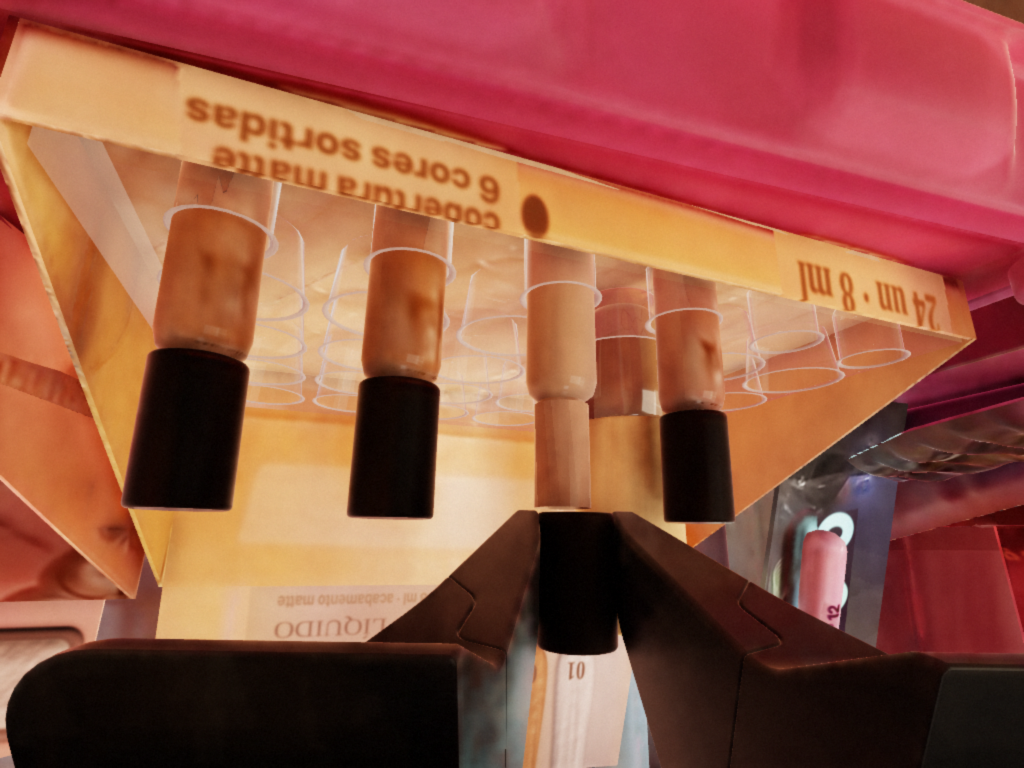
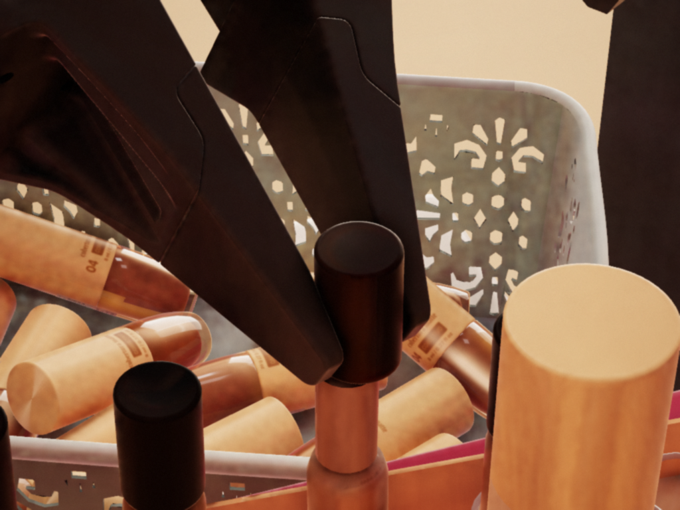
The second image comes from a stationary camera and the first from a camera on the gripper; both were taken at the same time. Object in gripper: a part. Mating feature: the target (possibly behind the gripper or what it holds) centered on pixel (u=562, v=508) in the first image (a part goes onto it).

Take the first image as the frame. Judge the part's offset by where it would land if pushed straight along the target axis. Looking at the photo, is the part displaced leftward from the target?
No
